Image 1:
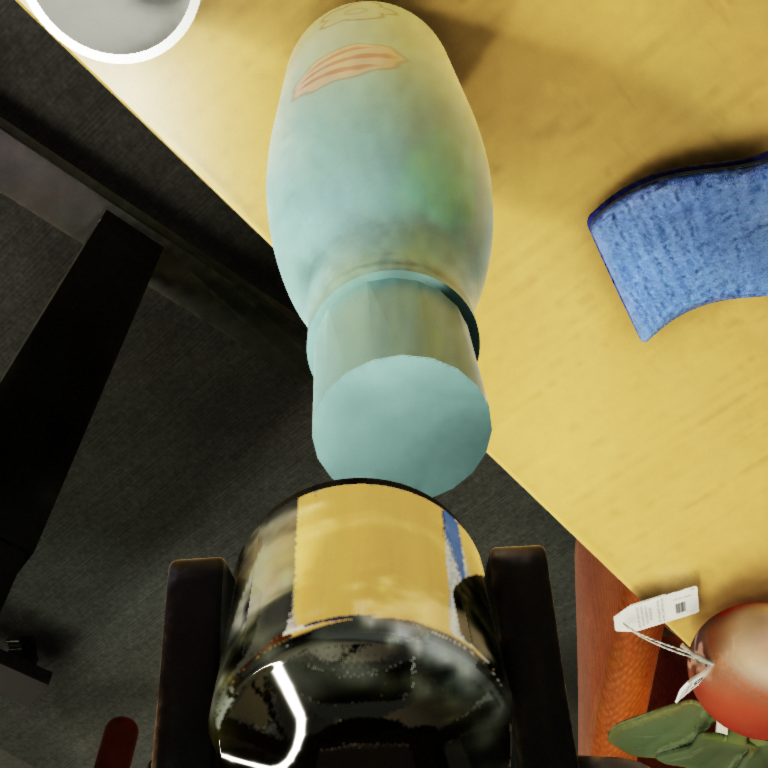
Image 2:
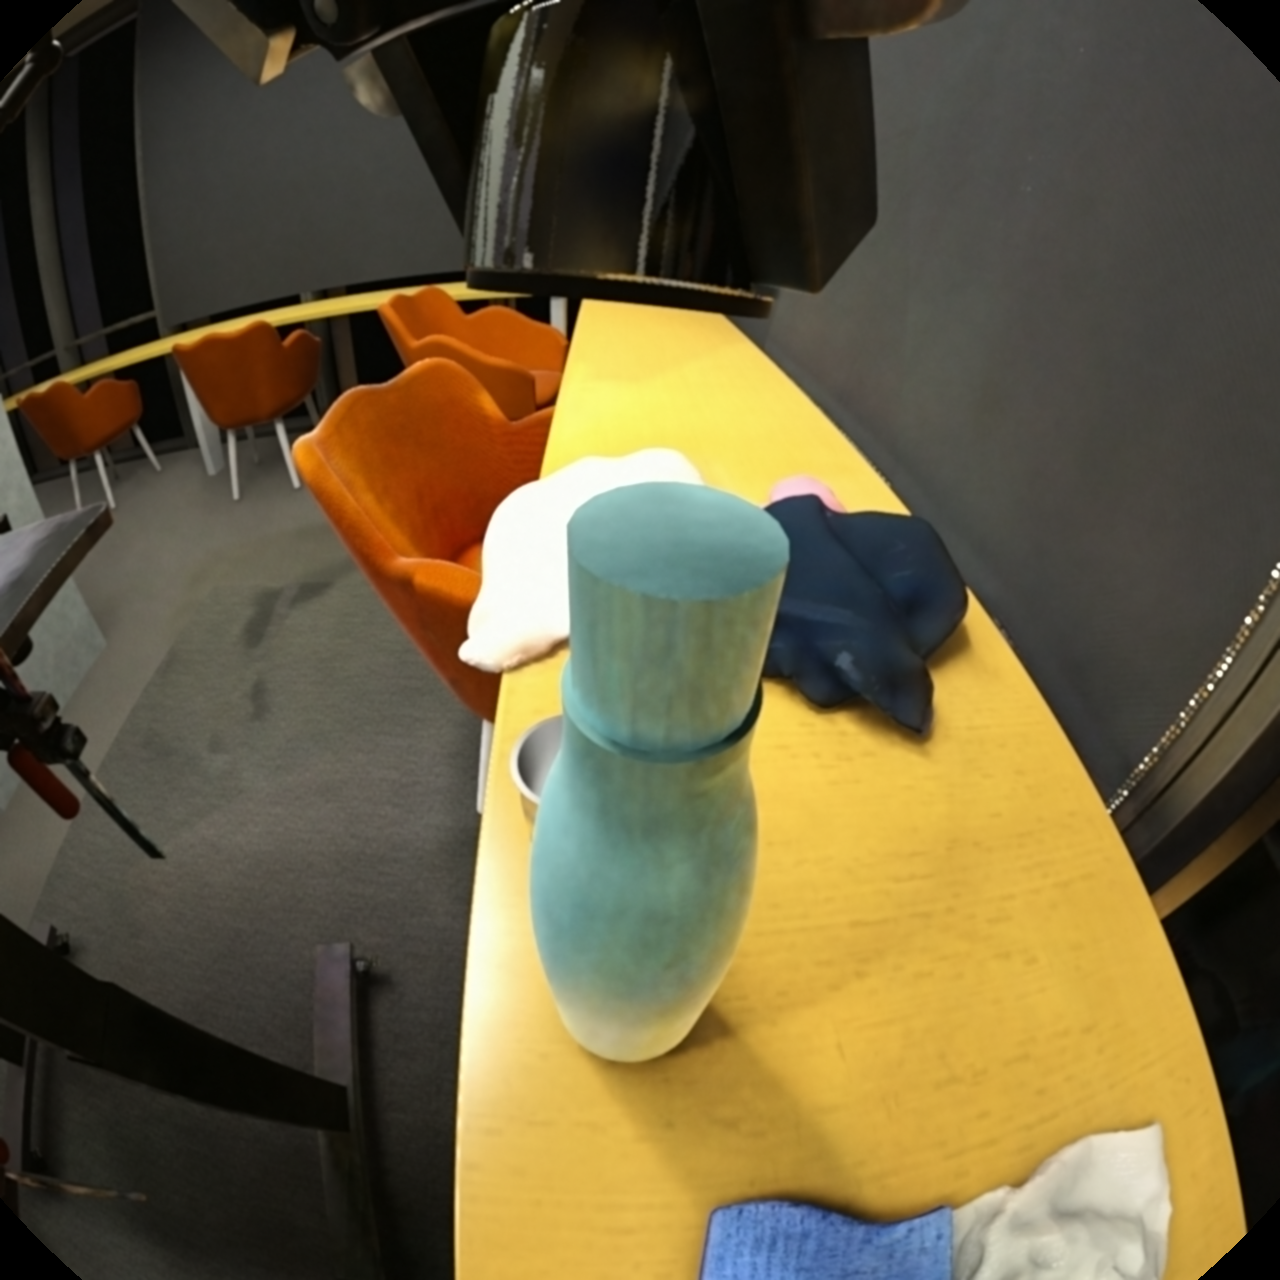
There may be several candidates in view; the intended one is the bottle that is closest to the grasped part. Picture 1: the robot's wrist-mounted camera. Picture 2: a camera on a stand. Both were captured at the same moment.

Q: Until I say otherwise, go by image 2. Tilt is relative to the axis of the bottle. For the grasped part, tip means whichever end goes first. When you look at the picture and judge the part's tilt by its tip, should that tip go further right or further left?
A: The tip should go further right.
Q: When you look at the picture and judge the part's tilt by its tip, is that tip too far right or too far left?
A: The tip is too far left.
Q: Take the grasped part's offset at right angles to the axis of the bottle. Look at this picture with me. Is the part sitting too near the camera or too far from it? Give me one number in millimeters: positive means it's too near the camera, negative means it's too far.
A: -1.1 mm
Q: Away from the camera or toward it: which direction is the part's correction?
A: Toward the camera.
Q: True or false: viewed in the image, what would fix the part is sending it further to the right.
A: True
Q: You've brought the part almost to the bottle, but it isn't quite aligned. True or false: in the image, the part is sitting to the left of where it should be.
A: True
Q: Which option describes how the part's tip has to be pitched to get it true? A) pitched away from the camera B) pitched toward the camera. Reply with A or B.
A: A
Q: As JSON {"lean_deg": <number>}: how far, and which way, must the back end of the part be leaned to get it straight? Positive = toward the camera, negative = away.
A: {"lean_deg": 4.2}
